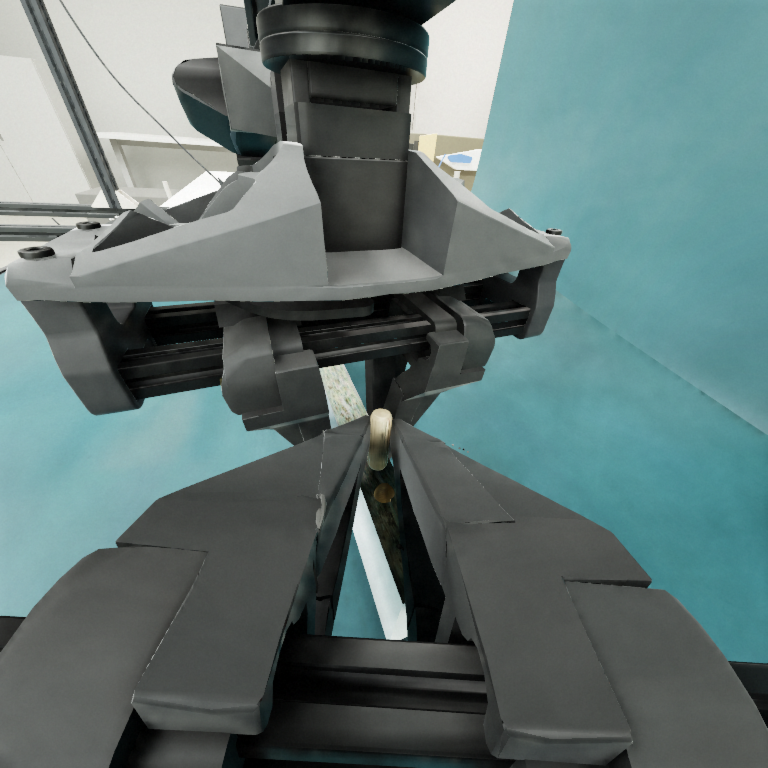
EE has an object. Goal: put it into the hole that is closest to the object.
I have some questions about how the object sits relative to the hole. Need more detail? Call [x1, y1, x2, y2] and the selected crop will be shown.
[300, 370, 440, 510]
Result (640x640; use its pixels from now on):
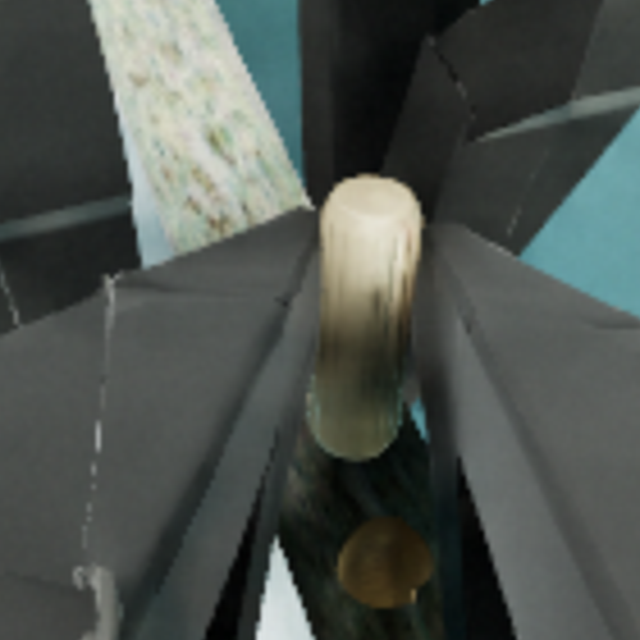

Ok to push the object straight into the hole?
No. Swing the object's back end 13 degrees toward the camera, pivoting on its leading end. Move the object 4 mm right and 9 mm toward the camera. Then push it straight in.
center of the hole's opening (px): (385, 560)
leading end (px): (352, 437)
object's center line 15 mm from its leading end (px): (365, 294)
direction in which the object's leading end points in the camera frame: [-0.08, 0.90, 0.44]
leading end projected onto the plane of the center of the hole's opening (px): (350, 459)
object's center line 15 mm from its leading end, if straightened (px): (362, 324)
